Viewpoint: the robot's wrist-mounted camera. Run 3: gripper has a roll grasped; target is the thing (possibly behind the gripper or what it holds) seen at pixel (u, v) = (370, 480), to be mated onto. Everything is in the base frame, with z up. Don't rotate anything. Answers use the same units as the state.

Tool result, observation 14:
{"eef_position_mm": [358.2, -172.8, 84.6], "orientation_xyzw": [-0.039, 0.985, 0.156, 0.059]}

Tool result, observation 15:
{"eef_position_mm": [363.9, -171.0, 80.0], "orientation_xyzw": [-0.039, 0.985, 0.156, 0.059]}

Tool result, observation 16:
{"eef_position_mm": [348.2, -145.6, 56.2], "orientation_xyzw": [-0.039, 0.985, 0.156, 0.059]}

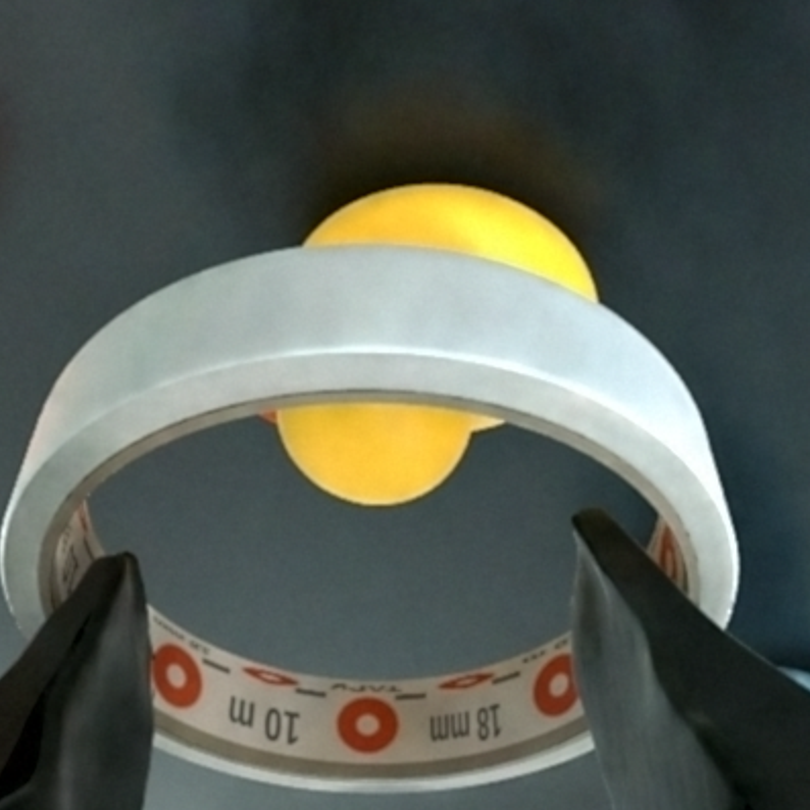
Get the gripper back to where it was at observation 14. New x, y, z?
[358.2, -172.8, 84.6]
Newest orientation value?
[-0.039, 0.985, 0.156, 0.059]
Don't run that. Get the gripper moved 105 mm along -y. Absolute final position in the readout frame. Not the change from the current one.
[348.2, -250.6, 56.2]
